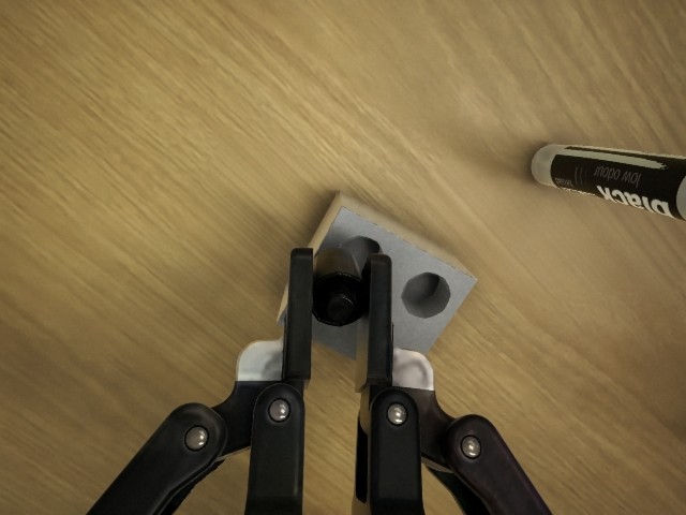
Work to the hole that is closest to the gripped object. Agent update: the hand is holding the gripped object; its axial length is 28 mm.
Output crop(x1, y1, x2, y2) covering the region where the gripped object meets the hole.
crop(250, 200, 420, 370)
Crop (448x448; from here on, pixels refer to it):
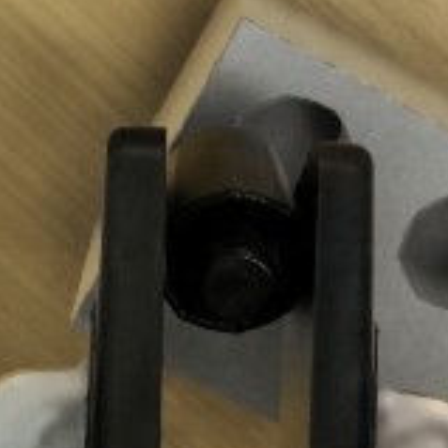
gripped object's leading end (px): (223, 182)
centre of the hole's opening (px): (288, 160)
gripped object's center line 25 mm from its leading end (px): (234, 275)
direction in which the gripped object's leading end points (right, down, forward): [-0.07, -0.39, 0.92]
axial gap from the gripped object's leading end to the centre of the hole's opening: 12.1 mm
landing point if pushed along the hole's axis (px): (221, 154)

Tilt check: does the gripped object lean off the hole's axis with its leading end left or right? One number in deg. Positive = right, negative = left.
-1.3

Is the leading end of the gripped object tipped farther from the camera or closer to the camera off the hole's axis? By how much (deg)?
closer, 5.4°

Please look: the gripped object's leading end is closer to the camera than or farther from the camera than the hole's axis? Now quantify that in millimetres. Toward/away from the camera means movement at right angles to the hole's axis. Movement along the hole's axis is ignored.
closer, 2.3 mm

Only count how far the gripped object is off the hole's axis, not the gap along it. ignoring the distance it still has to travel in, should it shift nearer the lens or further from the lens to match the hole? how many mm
further from the lens, 2.3 mm
